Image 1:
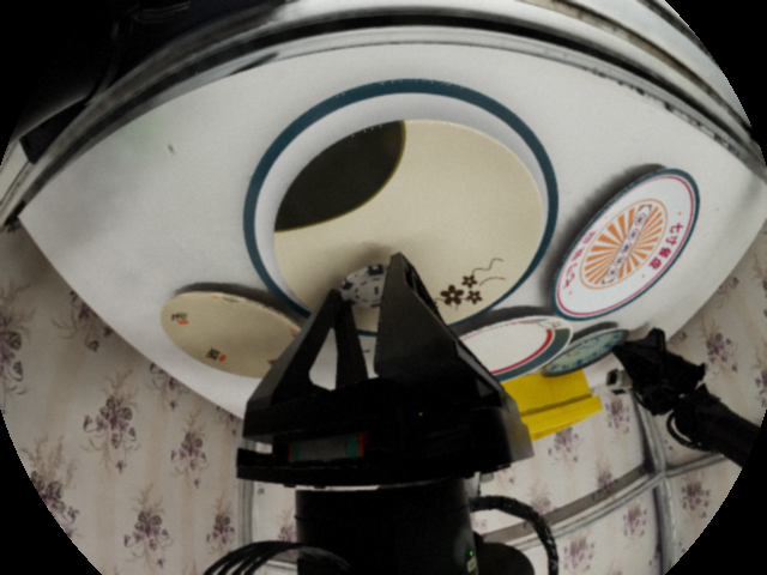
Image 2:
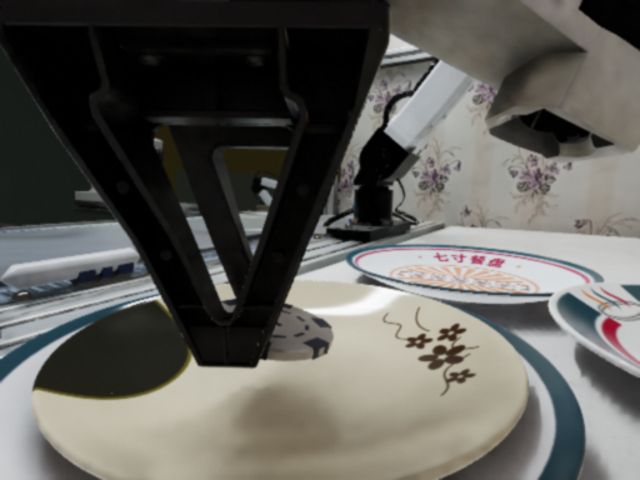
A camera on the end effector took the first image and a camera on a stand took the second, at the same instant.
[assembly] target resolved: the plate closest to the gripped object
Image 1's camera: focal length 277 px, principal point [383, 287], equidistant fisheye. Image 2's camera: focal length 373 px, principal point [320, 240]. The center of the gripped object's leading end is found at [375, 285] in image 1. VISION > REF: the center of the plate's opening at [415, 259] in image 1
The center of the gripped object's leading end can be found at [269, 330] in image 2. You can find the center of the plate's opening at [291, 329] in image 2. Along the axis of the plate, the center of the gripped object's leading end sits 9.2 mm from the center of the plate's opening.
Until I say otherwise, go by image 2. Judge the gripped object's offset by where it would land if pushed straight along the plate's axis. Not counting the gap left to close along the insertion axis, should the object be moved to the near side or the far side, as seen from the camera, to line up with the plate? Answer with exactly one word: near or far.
far

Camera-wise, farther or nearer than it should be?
Nearer

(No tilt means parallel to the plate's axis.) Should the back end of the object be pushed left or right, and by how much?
Left, 11°

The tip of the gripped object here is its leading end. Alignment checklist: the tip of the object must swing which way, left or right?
right
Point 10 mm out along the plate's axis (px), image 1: [418, 272]
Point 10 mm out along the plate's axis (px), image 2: [291, 303]
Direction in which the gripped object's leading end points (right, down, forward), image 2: [-0.20, 0.97, 0.13]
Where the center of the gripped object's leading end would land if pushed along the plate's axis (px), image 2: [269, 359]
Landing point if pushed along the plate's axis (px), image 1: [374, 273]

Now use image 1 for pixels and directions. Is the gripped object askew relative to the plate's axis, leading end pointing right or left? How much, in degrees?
Left, 6 degrees

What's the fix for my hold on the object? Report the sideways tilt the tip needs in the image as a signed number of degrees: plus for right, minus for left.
6°
